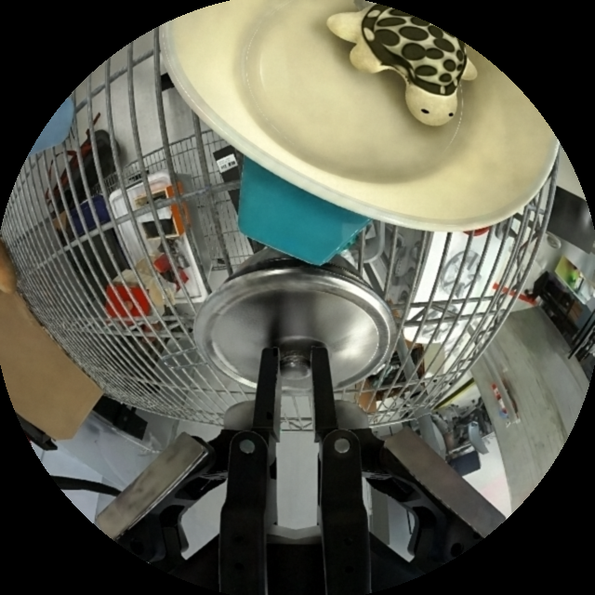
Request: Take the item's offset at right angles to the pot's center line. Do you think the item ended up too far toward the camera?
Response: Yes
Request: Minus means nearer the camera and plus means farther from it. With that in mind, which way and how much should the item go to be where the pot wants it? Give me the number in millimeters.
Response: +5.7 mm
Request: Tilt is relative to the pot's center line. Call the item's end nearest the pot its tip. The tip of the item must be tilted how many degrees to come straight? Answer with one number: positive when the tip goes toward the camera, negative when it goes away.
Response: -2°
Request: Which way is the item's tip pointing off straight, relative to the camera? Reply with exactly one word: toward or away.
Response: toward
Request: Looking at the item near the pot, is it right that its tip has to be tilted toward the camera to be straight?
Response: No
